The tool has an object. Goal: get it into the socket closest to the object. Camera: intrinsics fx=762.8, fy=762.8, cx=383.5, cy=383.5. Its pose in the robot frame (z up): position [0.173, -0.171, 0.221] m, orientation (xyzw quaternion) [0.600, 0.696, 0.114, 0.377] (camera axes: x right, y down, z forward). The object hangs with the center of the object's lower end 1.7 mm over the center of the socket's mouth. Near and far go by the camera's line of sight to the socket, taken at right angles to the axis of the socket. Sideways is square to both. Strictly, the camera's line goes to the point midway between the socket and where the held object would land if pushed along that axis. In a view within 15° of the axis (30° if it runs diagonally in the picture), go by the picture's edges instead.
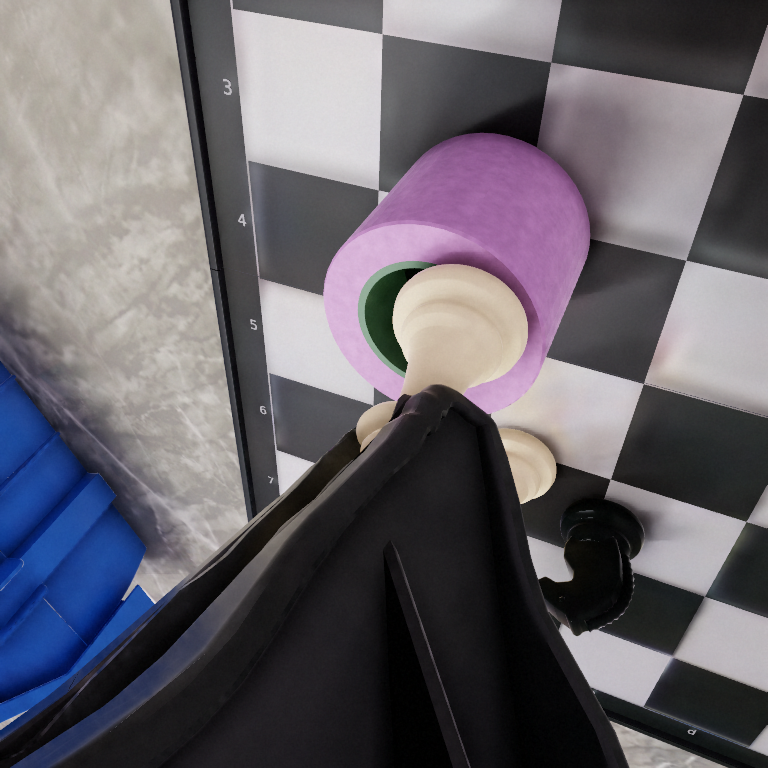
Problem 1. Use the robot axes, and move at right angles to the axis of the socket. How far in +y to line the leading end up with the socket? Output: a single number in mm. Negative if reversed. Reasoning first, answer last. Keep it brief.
Move right ≈ -4.6 mm, along [0.37, 0.93, 0.00]
Move away from the camera ≈ 7.9 mm, along [0.93, -0.37, 0.00]
y: -4.6 × 0.93 + 7.9 × -0.37 = -7.2 mm
=> -7.2
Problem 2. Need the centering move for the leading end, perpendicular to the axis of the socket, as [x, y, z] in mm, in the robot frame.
[5.7, -7.2, 0.0]
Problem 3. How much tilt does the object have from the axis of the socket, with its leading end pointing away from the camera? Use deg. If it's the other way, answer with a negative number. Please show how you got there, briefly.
Leading end at (462, 318)
10 mm back along its center line: (447, 352)
If it were straight, that would be at (444, 350)
The difference has a component of 0.7 px away from the camera
At about 4.23 px/mm, that's 0.7 / 4.23 = 0.2 mm
Its rear end leans asin(0.2 / 10) = 1° that way, so its leading end points towards the camera
=> -1
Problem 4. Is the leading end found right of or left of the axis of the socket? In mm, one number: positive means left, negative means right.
-4.6
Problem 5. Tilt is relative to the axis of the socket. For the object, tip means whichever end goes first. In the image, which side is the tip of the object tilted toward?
Left
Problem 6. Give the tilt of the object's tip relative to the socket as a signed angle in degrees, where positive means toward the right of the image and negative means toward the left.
-4°
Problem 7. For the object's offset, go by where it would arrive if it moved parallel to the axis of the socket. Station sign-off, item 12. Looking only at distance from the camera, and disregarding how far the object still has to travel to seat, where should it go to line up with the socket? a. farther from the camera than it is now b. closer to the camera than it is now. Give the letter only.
a
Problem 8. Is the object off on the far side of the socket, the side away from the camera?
No
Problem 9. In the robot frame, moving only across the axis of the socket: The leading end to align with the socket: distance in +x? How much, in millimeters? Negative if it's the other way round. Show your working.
Move right ≈ -4.6 mm, along [0.37, 0.93, 0.00]
Move away from the camera ≈ 7.9 mm, along [0.93, -0.37, 0.00]
x: -4.6 × 0.37 + 7.9 × 0.93 = 5.6 mm
=> 5.6
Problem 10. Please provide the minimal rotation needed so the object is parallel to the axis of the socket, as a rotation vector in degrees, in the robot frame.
[4, -3, 0]
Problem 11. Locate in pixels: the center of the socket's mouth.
(428, 329)
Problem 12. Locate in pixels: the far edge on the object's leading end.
(436, 360)
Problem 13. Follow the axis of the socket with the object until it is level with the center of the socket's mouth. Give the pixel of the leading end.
(465, 313)
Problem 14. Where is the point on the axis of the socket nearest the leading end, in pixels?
(425, 333)
